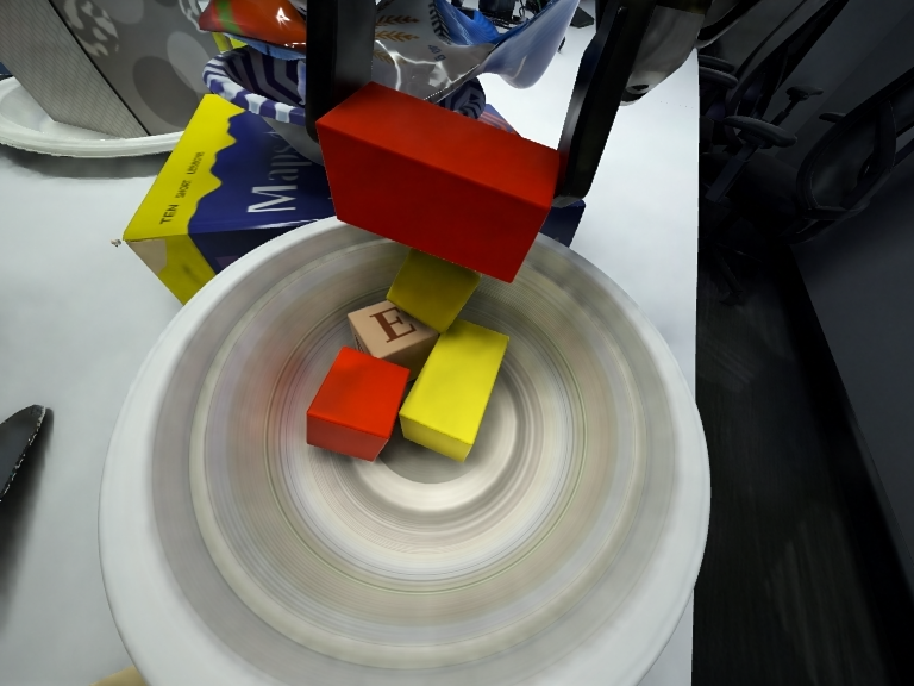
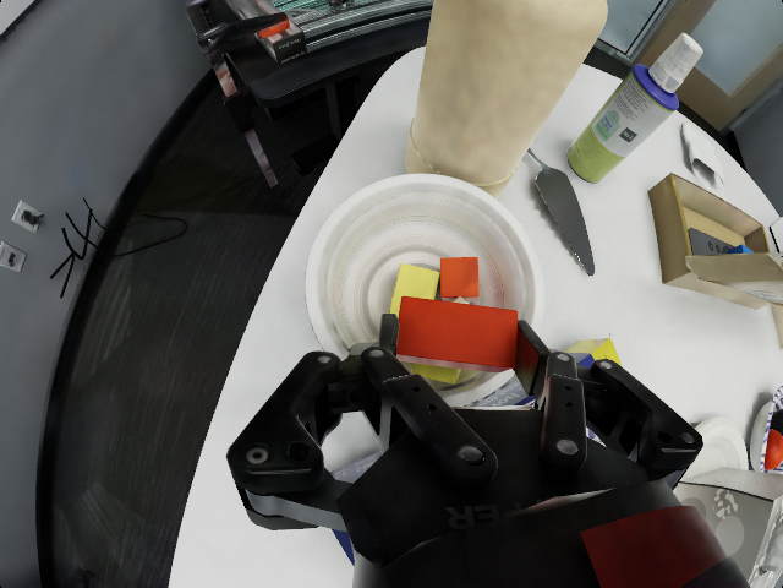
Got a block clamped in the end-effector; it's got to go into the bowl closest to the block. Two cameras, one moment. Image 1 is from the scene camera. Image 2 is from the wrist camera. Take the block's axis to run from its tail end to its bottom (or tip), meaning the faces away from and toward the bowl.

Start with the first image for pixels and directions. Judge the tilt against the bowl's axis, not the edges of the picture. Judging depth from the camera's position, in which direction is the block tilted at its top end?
Toward the camera's position
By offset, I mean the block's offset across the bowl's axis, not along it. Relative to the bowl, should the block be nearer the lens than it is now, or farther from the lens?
Nearer
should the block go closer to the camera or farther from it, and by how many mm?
closer to the camera, 39.9 mm
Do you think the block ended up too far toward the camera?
No
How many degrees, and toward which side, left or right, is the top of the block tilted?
4.5 degrees, right
